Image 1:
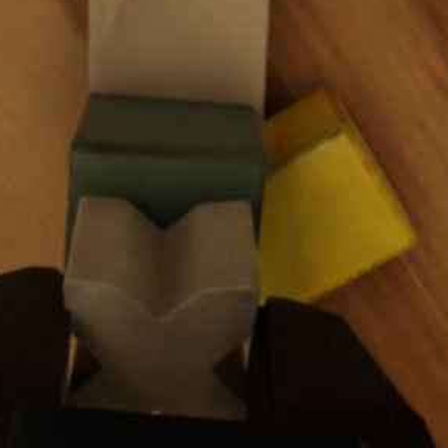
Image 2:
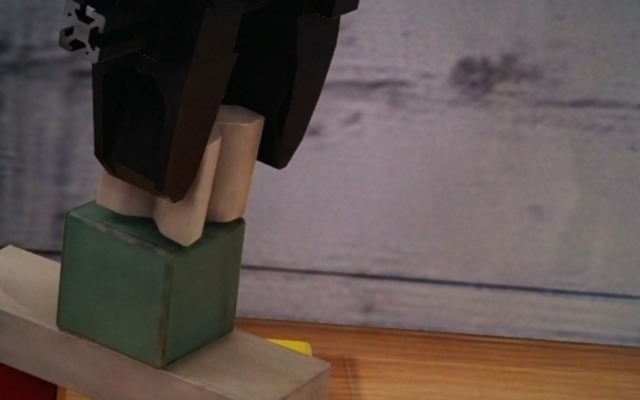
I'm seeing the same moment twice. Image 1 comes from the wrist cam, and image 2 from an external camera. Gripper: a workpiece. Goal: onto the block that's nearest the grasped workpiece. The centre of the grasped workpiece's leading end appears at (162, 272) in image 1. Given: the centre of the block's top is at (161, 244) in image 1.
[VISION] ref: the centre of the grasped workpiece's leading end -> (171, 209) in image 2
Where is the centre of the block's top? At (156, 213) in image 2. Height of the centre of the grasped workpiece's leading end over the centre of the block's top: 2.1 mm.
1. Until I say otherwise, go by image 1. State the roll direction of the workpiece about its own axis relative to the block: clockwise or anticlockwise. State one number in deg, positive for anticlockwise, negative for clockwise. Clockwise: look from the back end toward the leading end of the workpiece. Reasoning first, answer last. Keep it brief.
Across its leading end, its midline runs from (79, 268) to (245, 275)
Matched to the block, that would run from (79, 265) to (245, 278)
So it's rolled about 3° anticlockwise
So: +3

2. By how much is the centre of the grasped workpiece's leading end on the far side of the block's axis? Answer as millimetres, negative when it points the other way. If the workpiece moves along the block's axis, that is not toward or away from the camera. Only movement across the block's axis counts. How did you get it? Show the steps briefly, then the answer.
Image 1: leading end at (162, 272), block at (161, 244)
Image 2: leading end at (171, 209), block at (156, 213)
Let g be the gap along the axis, d the offset away from image 1's camera, and s the offset to the right in image 1
s ≈ 0.2 mm
In image 1 it looks 4.0 mm out along the axis: 0.39 g + 0.92 d = 4.0
In image 2 it looks 1.3 mm out along the axis: 0.92 g - 0.21 d + 0.34 s = 1.3
Solving: g = 2.1 mm, d = 3.4 mm
So: +3.4

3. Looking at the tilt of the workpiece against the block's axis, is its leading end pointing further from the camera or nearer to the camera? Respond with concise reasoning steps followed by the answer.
If it were straight, the workpiece would be seen about 24° from end-on
It's seen about 30° from end-on
Its back end leans 30 - 24 = 6° further from the camera, so its leading end points nearer to the camera
So: Nearer

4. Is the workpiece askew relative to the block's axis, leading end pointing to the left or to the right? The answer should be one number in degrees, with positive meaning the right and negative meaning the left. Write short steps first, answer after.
Leading end at (162, 272)
20 mm back along its center line: (159, 348)
If it were straight, that would be at (161, 334)
The difference has a component of 1.6 px to the left
At about 7.63 px/mm, that's 1.6 / 7.63 = 0.2 mm
Its back end leans asin(0.2 / 20) = 1° that way, so its leading end points to the right
So: +1
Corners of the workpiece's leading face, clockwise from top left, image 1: (79, 193), (251, 200), (240, 346), (79, 338)
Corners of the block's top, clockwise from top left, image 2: (62, 210), (142, 176), (249, 217), (171, 253)
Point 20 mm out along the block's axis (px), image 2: (165, 129)
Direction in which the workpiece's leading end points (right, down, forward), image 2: [-0.20, 0.88, 0.44]
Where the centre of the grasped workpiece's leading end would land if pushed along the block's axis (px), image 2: (170, 217)
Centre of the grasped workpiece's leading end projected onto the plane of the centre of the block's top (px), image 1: (162, 266)

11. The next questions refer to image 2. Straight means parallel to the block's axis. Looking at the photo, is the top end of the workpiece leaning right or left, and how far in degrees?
Right, 5°

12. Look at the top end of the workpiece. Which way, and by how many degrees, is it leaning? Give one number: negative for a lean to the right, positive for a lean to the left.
-5°

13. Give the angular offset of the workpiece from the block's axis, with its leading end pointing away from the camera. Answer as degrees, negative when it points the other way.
+4

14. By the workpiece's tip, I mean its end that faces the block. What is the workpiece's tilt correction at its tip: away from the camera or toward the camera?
The tip needs 4° toward the camera.
